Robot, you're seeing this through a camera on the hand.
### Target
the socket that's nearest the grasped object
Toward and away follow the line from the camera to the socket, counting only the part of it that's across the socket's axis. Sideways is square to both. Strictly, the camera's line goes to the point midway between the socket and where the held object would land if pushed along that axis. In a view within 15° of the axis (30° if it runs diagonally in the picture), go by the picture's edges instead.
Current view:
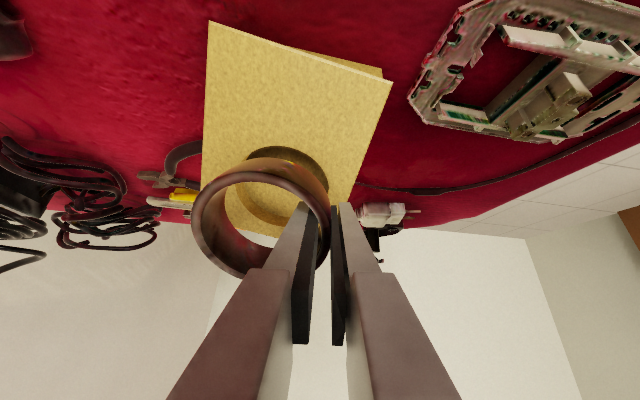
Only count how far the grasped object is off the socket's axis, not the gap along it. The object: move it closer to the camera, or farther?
Farther
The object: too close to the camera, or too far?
Too close
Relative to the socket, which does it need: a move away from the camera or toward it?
away
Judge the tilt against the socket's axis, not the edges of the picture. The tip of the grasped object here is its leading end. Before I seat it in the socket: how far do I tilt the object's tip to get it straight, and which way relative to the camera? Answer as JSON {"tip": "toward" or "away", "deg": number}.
{"tip": "toward", "deg": 3}
